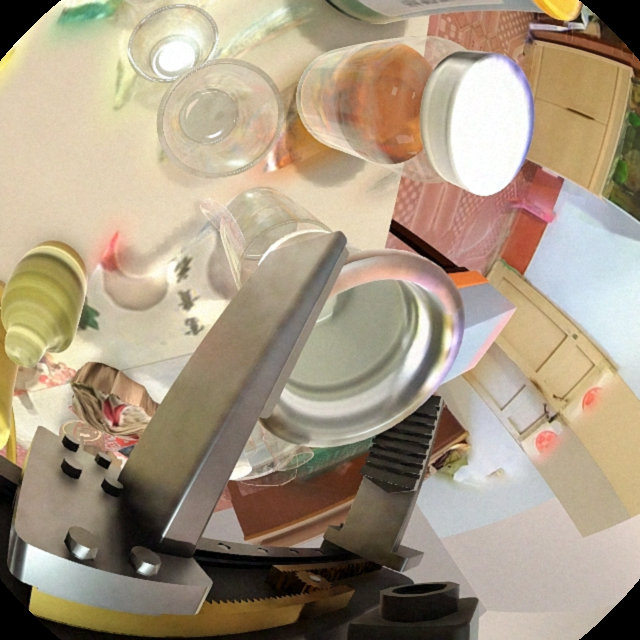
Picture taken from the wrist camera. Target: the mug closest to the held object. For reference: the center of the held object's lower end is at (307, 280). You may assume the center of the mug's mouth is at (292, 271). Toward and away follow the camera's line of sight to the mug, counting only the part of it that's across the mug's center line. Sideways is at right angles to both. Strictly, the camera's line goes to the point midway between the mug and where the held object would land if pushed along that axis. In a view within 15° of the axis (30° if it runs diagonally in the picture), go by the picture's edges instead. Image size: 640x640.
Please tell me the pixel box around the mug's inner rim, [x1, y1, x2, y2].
[240, 222, 338, 313]

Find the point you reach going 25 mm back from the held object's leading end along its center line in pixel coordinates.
(322, 303)

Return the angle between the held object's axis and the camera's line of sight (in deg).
28

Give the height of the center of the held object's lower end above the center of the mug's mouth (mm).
36.1

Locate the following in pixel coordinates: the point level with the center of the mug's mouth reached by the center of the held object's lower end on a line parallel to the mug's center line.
(283, 248)

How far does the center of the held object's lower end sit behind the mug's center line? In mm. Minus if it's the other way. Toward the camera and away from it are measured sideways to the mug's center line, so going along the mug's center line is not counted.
-18.9

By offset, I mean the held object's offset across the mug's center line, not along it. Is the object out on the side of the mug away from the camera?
No

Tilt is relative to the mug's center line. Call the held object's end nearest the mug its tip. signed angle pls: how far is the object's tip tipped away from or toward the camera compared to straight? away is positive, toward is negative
+14°

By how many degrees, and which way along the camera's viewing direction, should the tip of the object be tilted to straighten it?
14° toward the camera

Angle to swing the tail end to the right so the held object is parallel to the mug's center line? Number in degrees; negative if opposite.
1
